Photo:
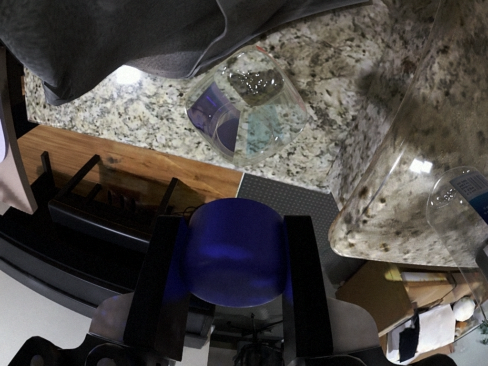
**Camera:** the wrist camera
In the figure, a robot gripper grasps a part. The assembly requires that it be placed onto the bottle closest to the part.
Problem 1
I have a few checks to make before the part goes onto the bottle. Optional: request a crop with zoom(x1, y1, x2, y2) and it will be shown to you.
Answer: zoom(80, 96, 350, 366)
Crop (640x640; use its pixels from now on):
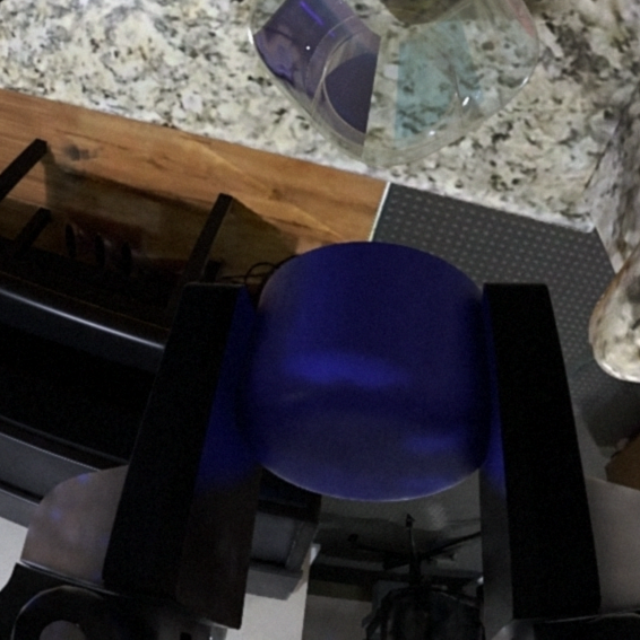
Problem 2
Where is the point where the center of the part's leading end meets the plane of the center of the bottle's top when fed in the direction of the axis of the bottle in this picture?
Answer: (382, 195)
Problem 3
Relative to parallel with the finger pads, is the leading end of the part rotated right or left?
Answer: Right
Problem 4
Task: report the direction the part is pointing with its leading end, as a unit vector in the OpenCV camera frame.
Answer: [0.06, -0.60, 0.80]
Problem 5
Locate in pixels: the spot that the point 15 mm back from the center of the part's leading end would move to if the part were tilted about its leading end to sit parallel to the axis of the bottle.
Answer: (368, 421)
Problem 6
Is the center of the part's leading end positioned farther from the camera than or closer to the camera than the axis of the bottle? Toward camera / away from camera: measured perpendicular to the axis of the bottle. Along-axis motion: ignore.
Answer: Farther
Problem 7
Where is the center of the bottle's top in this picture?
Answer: (386, 123)
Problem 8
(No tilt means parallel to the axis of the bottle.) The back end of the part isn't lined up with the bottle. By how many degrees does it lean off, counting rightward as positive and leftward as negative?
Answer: -2°
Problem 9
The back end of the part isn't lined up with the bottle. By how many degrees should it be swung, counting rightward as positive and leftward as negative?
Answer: +2°
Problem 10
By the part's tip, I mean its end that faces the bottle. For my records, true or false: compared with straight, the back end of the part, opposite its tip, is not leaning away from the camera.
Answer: False
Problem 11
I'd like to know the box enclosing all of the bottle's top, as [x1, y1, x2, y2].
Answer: [310, 51, 463, 188]
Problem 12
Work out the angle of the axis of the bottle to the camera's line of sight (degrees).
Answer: 26
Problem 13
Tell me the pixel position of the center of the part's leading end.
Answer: (374, 327)
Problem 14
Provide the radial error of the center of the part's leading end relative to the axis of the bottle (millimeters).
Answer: 14.3
